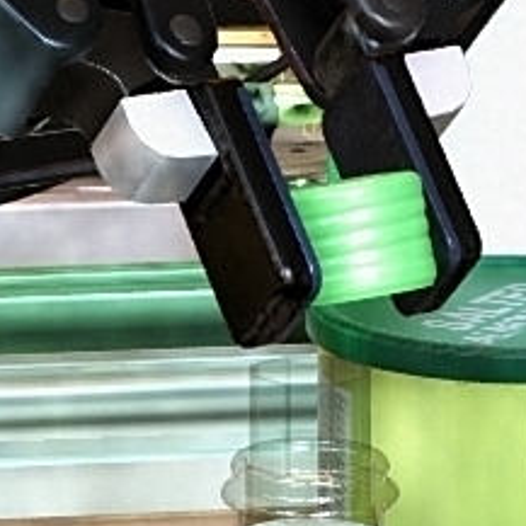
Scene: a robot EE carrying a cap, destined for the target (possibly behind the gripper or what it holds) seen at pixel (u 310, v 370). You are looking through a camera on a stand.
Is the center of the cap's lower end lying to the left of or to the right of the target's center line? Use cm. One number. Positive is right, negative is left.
0.72
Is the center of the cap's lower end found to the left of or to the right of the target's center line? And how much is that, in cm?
right, 0.72 cm
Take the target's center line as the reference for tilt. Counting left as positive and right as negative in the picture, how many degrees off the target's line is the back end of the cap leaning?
9°
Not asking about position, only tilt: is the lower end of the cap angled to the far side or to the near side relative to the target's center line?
near side
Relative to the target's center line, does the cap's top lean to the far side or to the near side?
far side
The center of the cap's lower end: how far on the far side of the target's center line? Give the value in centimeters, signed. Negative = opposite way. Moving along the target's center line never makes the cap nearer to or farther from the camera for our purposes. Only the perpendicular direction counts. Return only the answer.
-0.67
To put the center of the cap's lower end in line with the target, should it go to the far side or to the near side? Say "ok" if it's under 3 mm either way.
far side
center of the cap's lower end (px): (356, 295)
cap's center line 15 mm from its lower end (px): (341, 199)
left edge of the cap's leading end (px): (274, 308)
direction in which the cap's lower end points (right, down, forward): [0.16, 0.99, 0.05]
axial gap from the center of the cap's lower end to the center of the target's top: 1.36 cm
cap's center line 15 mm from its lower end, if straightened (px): (357, 200)
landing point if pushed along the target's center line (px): (356, 381)
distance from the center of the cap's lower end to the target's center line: 0.98 cm
